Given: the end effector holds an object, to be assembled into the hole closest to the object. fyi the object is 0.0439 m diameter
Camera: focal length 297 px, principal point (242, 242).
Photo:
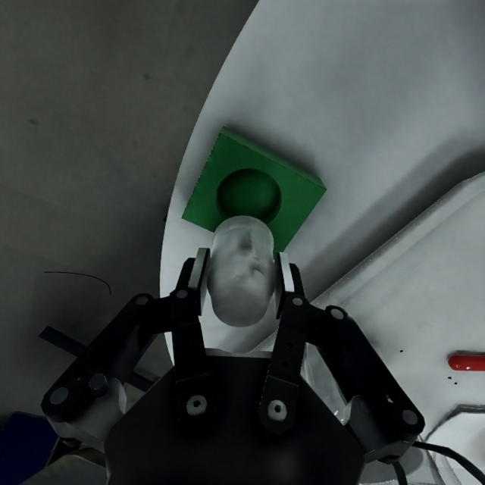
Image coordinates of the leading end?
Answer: (242, 243)
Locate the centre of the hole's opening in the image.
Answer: (248, 201)
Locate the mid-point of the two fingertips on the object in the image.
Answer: (242, 258)
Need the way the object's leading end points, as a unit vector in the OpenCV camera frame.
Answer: [0.03, -0.48, 0.88]
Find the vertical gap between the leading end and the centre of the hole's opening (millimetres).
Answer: 9.4 mm
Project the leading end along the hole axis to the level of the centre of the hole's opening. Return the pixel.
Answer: (243, 236)
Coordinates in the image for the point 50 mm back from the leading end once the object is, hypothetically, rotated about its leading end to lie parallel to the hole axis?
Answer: (241, 288)
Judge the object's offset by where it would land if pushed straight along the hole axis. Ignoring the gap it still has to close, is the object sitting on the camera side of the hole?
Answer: No
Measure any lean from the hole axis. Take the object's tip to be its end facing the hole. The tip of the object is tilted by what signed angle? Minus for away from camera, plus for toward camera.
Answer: -2.4°
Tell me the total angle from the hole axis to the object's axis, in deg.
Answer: 2.4°
